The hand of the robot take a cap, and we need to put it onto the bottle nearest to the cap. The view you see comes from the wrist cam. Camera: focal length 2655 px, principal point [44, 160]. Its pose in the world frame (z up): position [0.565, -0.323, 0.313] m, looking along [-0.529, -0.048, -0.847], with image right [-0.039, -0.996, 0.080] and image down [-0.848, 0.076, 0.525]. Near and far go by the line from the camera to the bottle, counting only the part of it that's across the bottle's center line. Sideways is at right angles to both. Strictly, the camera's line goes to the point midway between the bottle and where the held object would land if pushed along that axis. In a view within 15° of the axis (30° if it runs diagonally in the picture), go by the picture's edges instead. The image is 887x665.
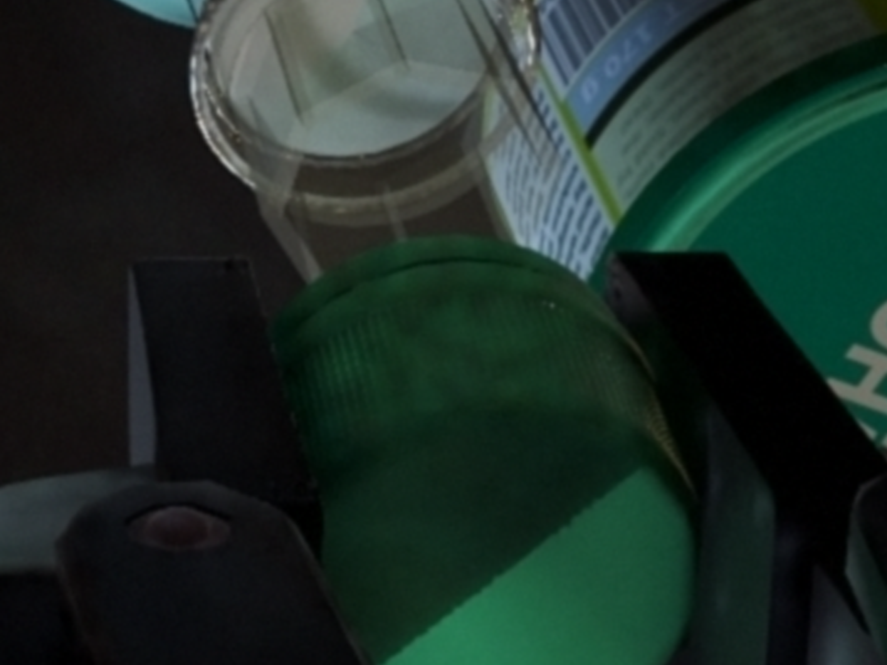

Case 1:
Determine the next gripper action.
Swing the cap's back end 6 deg farther from the camera, pivoting on its leading end. Move the cap 3 mm right and 2 mm closer to the camera. Then slide it straight on.
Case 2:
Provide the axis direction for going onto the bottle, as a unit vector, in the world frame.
[0.00, 0.00, -1.00]
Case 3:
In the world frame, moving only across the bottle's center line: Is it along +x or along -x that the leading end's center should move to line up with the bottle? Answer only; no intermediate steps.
+x
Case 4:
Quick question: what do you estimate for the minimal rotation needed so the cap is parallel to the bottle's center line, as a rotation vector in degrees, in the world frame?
[3, -5, 0]
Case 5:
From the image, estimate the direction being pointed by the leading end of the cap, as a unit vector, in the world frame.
[-0.09, -0.05, -0.99]
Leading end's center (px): [436, 408]
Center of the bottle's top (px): [413, 190]
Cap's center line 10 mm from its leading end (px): [463, 498]
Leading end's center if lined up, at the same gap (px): [479, 368]
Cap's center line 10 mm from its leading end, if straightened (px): [471, 510]
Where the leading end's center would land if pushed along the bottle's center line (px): [374, 227]
